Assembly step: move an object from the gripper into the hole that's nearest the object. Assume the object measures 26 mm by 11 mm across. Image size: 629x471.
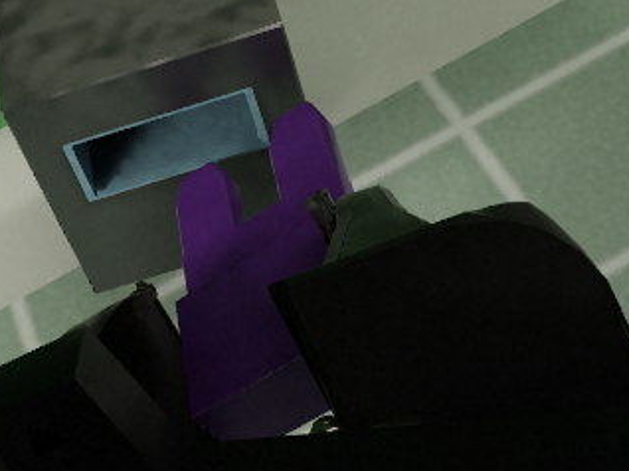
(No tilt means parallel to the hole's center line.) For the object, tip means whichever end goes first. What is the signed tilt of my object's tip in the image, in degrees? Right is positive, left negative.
2°
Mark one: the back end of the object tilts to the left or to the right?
left
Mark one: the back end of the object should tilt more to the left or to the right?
right
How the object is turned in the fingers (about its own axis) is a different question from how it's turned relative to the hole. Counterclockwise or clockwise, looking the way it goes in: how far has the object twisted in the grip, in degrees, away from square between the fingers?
counterclockwise, 8 degrees
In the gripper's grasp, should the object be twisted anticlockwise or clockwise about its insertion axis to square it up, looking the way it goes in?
Clockwise
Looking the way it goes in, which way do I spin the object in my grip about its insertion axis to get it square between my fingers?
Clockwise
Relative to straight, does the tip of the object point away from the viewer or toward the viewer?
away
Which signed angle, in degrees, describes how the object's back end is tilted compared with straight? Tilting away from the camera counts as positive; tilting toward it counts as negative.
-5°
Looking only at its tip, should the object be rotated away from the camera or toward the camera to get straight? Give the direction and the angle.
Toward the camera, 5°
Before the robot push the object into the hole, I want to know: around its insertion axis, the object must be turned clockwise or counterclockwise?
Clockwise
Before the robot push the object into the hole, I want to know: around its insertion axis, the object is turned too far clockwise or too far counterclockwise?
Too far counterclockwise
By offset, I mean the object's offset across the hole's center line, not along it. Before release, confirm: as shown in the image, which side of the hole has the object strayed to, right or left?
Right
